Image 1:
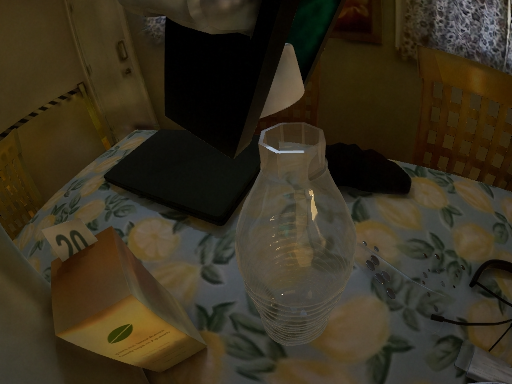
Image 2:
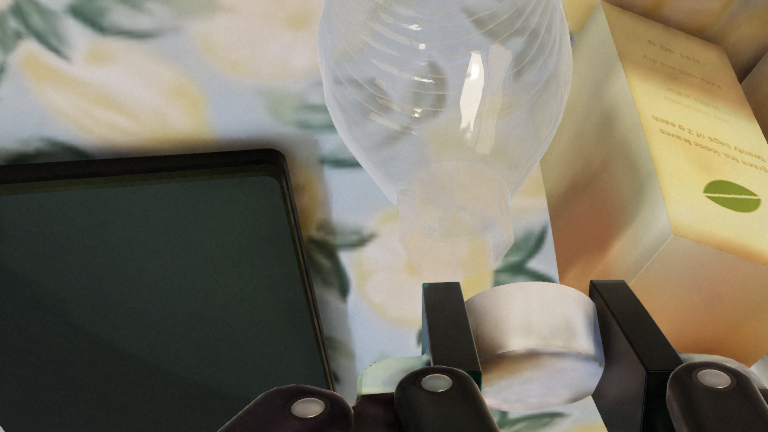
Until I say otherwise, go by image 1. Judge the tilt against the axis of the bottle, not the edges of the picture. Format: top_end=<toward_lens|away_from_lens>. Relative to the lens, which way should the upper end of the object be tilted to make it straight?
top_end=toward_lens
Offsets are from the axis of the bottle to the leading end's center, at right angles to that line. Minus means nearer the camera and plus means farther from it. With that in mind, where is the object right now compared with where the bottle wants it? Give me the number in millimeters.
-8.6 mm
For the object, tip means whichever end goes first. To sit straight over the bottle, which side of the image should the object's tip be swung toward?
Left
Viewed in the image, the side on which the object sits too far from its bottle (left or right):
Left
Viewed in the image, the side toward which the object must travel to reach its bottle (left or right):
Right
